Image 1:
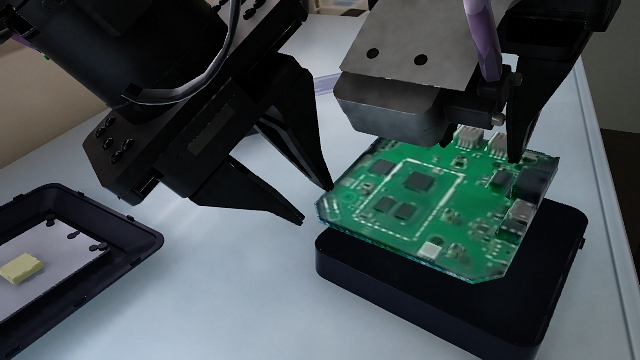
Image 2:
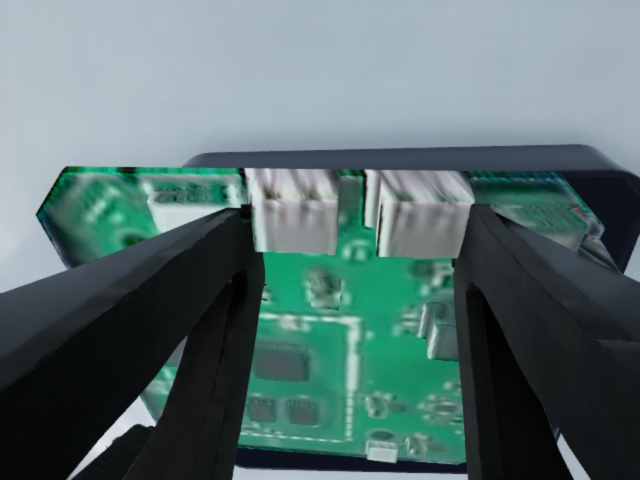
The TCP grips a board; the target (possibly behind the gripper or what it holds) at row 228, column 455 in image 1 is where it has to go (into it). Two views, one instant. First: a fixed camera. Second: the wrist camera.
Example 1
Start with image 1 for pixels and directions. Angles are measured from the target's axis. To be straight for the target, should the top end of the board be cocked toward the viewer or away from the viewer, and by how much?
Away from the viewer, 7°
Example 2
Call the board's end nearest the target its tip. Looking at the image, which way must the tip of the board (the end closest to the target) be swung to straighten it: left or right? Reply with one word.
left
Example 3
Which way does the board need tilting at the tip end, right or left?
Left
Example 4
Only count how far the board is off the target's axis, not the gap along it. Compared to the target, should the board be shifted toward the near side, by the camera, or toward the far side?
Toward the near side, 18.5 mm.
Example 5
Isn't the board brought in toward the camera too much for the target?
No
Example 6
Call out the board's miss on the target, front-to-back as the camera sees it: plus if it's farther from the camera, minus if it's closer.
+18.5 mm
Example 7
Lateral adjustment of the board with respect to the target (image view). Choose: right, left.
Right
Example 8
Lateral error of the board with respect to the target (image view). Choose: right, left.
Left
